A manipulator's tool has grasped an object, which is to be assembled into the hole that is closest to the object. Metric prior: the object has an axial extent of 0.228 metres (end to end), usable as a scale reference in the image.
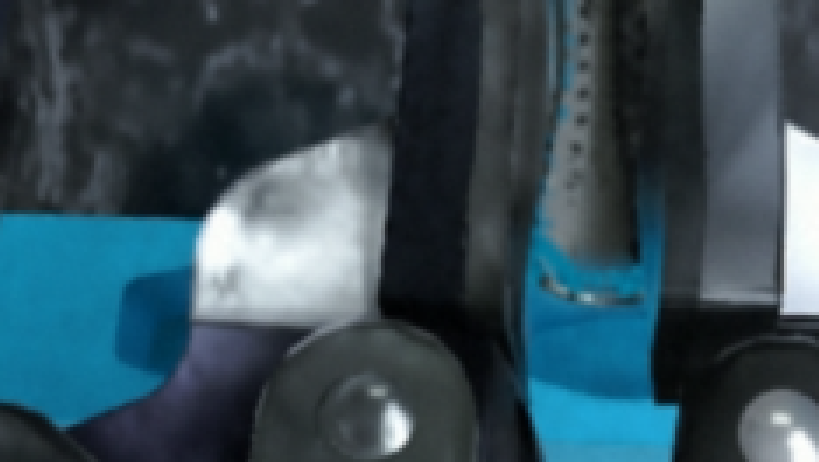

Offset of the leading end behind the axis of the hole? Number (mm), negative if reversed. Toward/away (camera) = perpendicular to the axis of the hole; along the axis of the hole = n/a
2

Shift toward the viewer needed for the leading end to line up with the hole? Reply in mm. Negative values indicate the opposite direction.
2

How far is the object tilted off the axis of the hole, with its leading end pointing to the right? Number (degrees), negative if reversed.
-1

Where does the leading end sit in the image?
(605,278)

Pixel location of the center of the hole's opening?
(628,337)

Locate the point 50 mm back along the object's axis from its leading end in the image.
(606,106)

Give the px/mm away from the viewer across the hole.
8.1

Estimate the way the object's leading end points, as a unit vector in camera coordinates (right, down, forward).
[0.01, 0.51, 0.86]

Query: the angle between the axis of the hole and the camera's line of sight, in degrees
16°

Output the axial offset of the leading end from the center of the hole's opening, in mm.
18 mm

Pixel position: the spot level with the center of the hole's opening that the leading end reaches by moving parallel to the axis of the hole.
(607,324)
